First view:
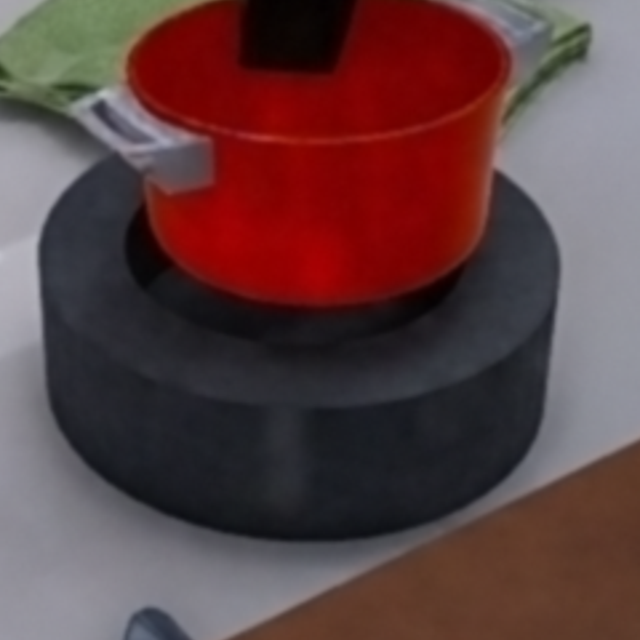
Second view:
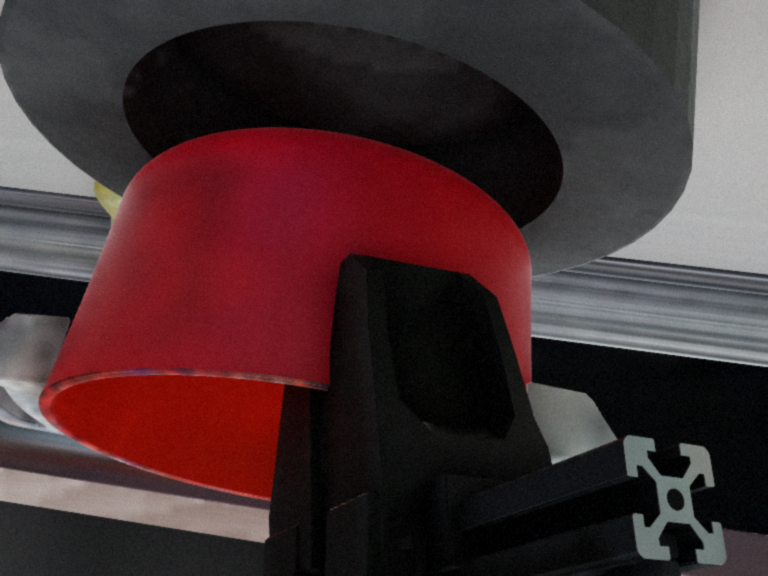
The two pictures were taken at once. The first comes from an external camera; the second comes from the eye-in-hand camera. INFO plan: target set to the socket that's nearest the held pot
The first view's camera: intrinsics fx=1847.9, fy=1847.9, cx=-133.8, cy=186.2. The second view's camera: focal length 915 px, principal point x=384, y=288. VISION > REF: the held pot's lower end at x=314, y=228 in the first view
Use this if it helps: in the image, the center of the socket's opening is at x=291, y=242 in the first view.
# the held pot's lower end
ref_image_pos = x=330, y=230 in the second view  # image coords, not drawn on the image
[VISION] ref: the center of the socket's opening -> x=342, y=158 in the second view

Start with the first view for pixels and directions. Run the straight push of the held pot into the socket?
No. Swing the held pot's tail end 4 degrees towards the camera, pivoting on its leading end. Shift the held pot 5.4 mm left and 9.0 mm away from the camera. Then push it straight in.
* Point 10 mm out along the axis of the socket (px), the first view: x=292, y=210
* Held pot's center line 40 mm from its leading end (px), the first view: x=314, y=82
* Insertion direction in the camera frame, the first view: [0.10, 0.84, 0.54]
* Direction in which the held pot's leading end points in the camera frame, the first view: [0.11, 0.87, 0.48]
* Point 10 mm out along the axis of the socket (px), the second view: x=333, y=204
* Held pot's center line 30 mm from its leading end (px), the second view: x=305, y=370
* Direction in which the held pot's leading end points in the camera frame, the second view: [0.13, -0.90, 0.41]
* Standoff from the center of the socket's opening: 10.9 mm
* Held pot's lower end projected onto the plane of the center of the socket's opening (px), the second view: x=340, y=182
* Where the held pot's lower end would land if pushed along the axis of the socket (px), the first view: x=312, y=263
